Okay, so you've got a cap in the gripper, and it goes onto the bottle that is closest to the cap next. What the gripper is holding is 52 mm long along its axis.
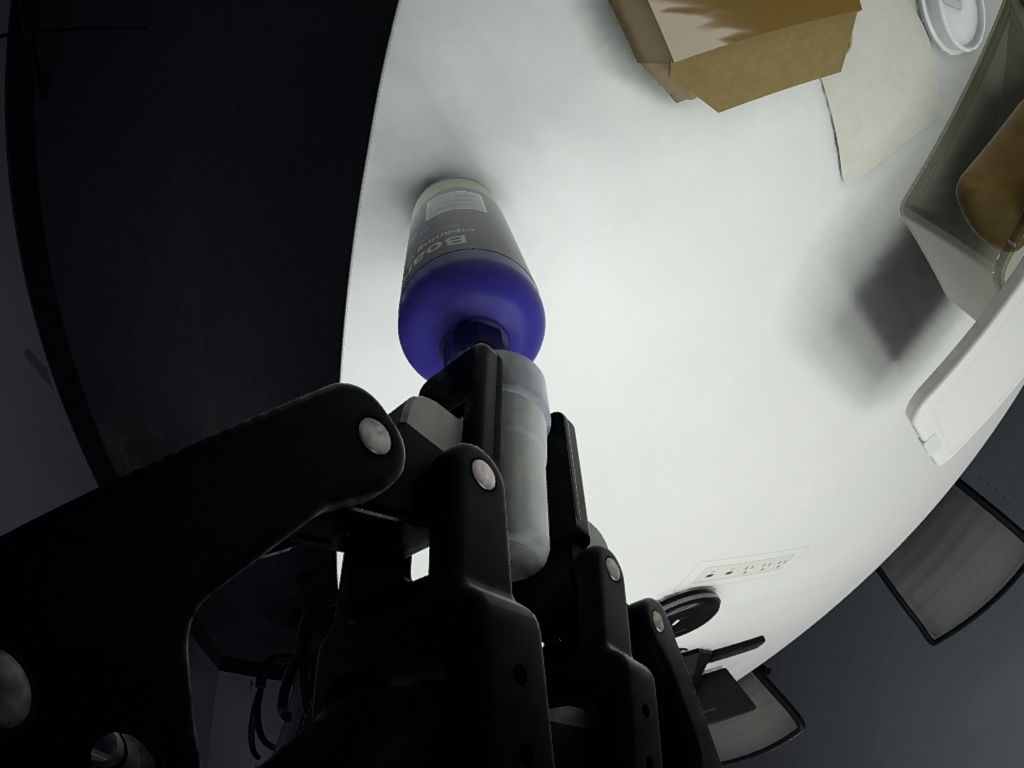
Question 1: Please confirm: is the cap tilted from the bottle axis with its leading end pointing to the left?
No
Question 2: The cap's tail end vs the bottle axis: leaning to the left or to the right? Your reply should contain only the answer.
Left
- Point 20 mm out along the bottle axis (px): (485, 413)
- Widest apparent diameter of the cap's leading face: 97 px
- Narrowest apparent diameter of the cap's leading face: 77 px
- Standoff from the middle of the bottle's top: 15.5 mm
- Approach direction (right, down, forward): [-0.14, -0.60, 0.79]
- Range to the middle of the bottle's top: 13.6 cm
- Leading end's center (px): (498, 389)
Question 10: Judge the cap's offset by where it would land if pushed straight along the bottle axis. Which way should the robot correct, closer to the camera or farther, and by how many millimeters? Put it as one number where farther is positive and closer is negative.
+3.5 mm
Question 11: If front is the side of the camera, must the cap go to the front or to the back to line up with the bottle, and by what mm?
To the back, 3.5 mm.
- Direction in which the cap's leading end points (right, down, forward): [-0.02, -0.59, 0.80]
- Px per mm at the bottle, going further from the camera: 2.8
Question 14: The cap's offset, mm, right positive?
4.2 mm
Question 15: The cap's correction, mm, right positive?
-4.2 mm
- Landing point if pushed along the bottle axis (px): (491, 356)
